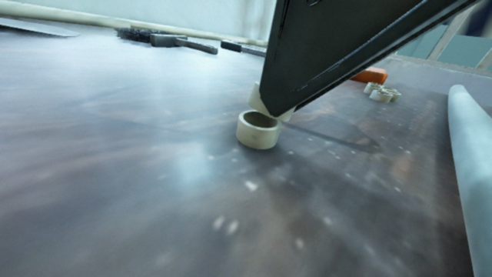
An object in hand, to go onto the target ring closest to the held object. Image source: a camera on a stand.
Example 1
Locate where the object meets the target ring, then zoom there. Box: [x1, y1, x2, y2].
[220, 60, 320, 160]
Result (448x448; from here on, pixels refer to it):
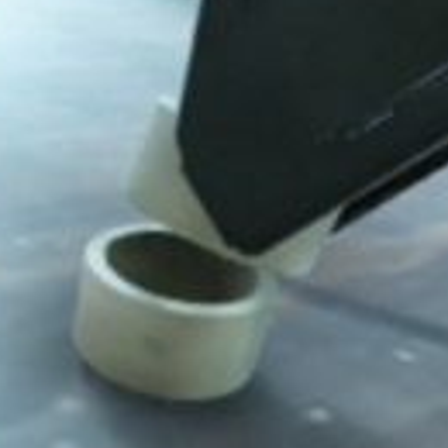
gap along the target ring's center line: 0.005 m
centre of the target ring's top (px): (182, 264)
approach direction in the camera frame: [-0.16, 0.83, 0.53]
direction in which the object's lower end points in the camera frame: [-0.38, 0.85, 0.38]
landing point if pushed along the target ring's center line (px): (203, 272)

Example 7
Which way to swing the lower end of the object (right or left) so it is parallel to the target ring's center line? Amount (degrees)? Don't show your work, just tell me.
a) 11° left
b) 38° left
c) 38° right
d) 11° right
d

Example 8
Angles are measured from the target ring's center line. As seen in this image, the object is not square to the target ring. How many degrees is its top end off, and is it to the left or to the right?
11 degrees, to the right

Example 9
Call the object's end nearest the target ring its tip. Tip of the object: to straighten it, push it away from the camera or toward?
Away
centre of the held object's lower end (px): (214, 228)
